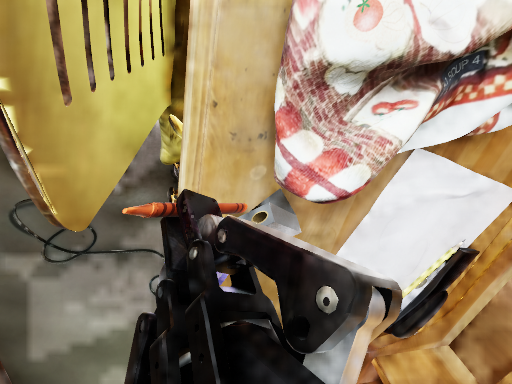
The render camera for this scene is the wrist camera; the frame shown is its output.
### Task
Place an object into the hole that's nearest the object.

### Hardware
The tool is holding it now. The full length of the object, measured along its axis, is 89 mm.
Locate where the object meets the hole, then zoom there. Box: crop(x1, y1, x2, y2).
crop(190, 150, 290, 250)
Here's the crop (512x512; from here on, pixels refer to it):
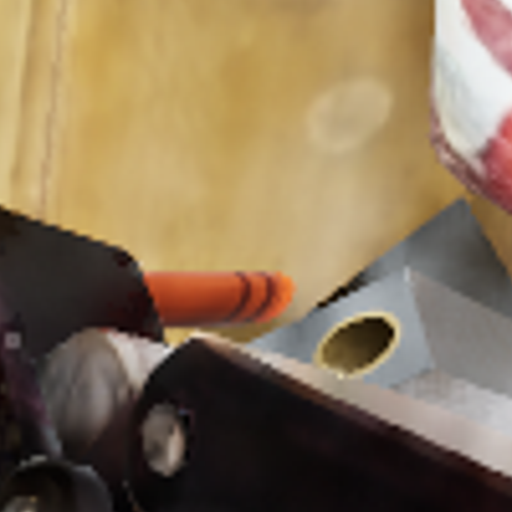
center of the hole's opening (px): (356, 345)
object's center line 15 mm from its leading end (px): (197, 300)
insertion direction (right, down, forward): [0.54, 0.27, 0.80]
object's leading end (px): (265, 298)
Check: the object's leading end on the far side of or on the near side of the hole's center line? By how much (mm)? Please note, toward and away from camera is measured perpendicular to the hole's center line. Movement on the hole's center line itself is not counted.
7 mm to the far side
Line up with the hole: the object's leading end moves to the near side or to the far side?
near side
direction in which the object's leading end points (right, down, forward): [0.55, 0.04, 0.83]
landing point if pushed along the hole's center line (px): (324, 321)
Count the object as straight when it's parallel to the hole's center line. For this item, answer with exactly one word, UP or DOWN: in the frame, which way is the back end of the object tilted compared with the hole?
DOWN
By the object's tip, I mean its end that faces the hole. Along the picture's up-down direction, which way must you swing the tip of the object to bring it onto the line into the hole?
Downward
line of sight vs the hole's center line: 34°
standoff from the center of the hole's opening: 15 mm
